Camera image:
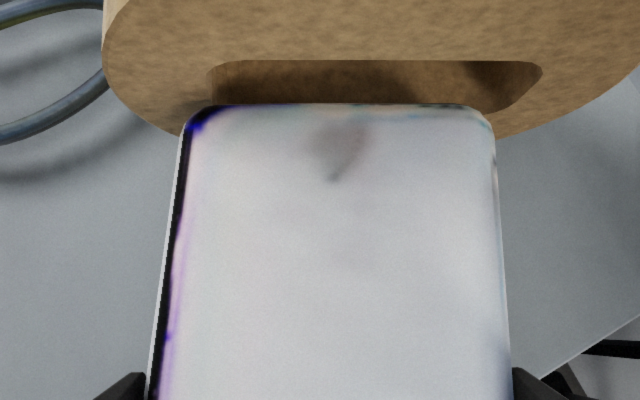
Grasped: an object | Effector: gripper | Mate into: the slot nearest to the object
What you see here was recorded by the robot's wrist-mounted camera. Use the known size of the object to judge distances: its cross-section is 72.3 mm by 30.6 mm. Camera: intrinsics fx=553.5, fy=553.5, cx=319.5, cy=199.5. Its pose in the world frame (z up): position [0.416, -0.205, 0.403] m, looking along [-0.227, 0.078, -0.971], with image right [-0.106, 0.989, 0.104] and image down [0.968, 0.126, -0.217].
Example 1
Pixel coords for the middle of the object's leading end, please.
(336, 119)
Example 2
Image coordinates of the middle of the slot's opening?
(371, 92)
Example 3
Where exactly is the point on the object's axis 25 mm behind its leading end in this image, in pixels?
(333, 216)
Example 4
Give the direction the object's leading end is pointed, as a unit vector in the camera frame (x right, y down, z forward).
[0.04, -0.94, 0.34]
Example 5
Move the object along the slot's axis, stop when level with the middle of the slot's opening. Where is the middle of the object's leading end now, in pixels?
(336, 105)
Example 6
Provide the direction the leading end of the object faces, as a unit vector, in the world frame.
[-0.99, -0.05, -0.12]
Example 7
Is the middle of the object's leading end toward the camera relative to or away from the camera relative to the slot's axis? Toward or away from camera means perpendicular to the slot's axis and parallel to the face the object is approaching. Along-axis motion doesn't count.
away
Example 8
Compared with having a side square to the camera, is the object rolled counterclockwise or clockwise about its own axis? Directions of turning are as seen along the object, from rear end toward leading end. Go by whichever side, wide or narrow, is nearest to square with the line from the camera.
counterclockwise
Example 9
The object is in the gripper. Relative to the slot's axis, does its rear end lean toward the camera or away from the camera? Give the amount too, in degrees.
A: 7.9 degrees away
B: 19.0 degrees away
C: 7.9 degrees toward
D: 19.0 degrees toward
C
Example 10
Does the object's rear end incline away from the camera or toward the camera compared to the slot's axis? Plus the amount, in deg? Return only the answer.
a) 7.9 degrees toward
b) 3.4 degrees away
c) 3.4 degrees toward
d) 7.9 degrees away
a
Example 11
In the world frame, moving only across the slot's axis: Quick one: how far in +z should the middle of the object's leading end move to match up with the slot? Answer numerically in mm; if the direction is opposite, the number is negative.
8.2
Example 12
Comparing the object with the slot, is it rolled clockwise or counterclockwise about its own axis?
counterclockwise
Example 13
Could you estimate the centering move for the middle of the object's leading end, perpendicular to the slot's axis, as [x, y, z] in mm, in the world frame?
[-1.1, 7.2, 8.2]
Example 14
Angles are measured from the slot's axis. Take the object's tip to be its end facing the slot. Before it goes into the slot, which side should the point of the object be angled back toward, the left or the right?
It should be angled back toward the left.
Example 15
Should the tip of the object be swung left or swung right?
It should be swung left.
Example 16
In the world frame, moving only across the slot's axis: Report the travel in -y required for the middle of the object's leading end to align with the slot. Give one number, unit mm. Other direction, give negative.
-7.2
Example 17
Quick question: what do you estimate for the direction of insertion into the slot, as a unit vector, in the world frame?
[-0.99, -0.15, 0.00]
